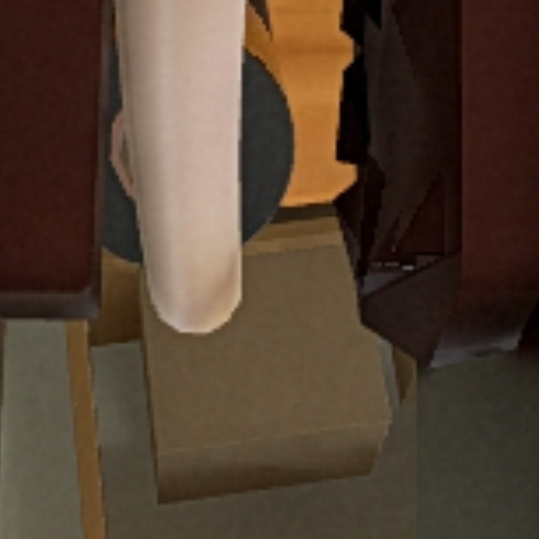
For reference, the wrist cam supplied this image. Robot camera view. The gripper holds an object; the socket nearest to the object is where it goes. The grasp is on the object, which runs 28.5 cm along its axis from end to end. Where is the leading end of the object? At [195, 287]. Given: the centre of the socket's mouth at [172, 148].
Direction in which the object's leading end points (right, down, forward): [-0.06, 0.45, 0.89]
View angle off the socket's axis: 11 degrees

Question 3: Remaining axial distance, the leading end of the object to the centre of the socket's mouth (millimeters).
Hard to tell from nearly end-on: about 5 to 28 mm. A look from the side would settle it.
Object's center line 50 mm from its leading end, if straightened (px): [194, 468]
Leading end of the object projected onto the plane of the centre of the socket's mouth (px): [196, 228]

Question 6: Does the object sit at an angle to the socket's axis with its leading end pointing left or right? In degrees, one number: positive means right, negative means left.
1

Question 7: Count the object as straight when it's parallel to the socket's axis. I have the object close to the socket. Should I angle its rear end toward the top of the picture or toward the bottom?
Bottom

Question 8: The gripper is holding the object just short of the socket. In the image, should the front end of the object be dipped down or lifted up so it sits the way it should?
up

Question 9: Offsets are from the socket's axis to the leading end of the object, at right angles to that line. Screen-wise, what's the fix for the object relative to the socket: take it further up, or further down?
Take it further up on the screen.

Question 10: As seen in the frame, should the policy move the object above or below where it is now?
Above
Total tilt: 29 degrees
